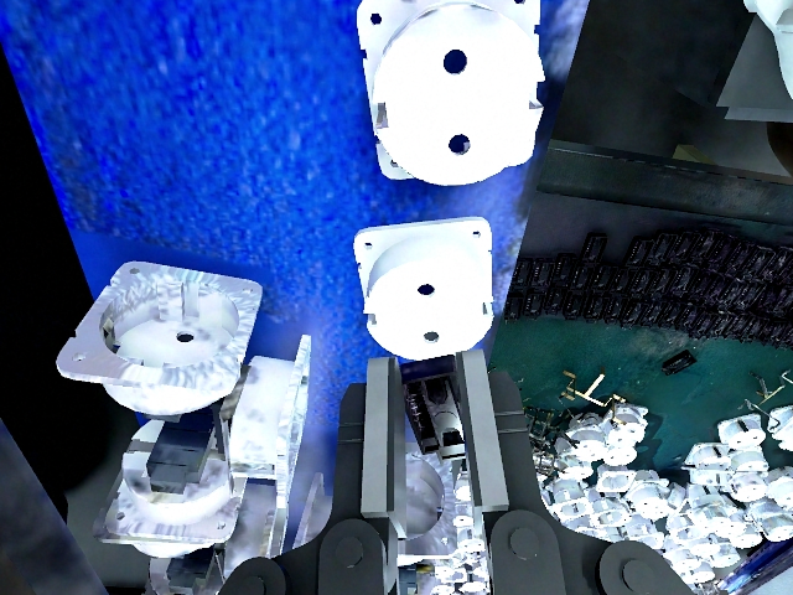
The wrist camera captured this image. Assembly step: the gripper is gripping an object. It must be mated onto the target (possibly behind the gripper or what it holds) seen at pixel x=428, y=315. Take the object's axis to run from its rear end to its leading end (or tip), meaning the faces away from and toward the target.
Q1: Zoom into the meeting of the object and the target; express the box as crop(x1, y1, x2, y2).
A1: crop(280, 160, 600, 480)
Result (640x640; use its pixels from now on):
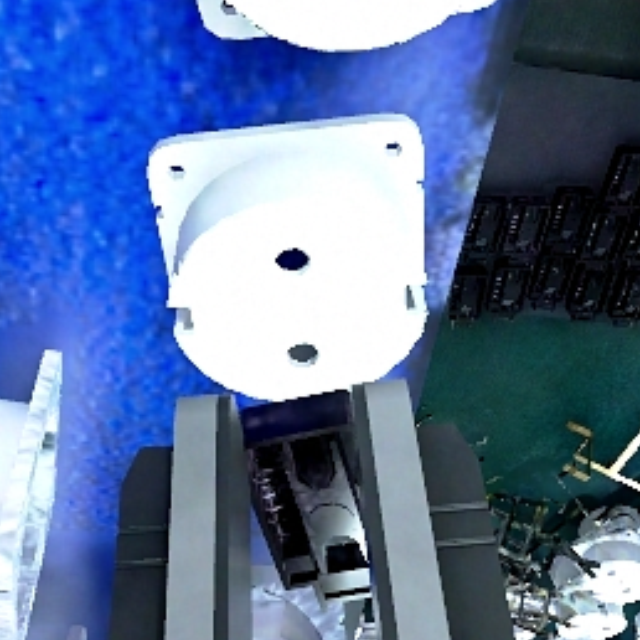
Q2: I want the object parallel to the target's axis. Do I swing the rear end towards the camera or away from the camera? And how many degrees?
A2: Away, 5°
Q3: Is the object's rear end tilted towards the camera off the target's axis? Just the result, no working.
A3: Yes
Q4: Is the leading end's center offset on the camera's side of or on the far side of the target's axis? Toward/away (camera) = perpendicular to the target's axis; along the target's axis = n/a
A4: Far side
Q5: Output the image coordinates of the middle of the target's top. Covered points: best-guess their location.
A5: (297, 310)
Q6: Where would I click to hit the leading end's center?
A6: (321, 484)
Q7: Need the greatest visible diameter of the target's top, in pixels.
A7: 258 px
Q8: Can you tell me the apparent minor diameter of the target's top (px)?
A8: 200 px
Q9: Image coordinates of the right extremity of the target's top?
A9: (430, 300)
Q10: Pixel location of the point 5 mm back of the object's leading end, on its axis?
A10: (322, 510)
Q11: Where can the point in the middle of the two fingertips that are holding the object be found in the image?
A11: (298, 472)
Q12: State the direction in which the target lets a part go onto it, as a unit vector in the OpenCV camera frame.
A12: [0.01, -0.60, 0.80]
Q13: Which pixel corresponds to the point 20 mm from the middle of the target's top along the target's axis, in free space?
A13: (304, 399)
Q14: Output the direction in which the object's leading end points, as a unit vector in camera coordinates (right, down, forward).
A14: [0.04, -0.54, 0.84]
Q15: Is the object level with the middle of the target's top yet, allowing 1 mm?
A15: No
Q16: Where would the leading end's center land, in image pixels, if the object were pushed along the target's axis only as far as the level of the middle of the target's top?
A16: (311, 364)
